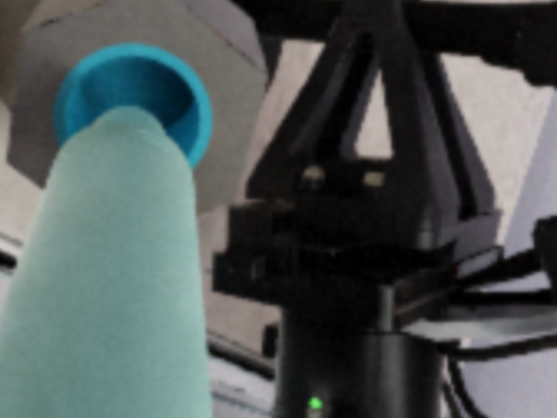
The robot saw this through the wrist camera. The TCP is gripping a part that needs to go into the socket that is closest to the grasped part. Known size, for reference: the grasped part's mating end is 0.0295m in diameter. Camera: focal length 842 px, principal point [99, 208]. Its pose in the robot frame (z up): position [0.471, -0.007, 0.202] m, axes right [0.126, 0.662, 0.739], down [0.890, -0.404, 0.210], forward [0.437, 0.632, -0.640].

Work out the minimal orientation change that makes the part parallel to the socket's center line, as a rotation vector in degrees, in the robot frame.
[0, 0, 0]

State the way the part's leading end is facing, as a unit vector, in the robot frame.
[0.01, 0.80, -0.60]

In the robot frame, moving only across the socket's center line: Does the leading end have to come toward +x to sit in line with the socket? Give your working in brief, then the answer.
Move to the right ≈ 0.4 mm, along [0.25, 0.58, 0.78]
Move further from the camera ≈ -3.8 mm, along [0.97, -0.15, -0.20]
x: 0.4 × 0.25 + -3.8 × 0.97 = -3.6 mm
=> no

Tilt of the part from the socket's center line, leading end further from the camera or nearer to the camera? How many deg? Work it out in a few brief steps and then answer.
Leading end at [127, 139]
50 mm back along its center line: [113, 240]
If it were straight, that would be at [111, 243]
The difference has a component of 2.5 px nearer to the camera
At about 4.84 px/mm, that's 2.5 / 4.84 = 0.5 mm
Its rear end leans asin(0.5 / 50) = 1° that way, so its leading end points further from the camera
=> further, 1 degree

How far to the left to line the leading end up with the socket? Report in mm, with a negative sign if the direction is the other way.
-0.4

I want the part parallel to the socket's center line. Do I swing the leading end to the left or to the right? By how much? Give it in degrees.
0 degrees

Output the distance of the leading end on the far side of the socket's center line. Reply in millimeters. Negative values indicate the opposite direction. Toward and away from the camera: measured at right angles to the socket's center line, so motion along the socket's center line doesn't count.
3.8

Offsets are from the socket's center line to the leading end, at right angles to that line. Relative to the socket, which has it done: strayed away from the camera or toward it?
away
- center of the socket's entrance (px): [132, 121]
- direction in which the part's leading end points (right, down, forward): [0.08, -0.44, 0.89]
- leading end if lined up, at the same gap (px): [131, 124]
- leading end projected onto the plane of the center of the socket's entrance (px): [128, 136]
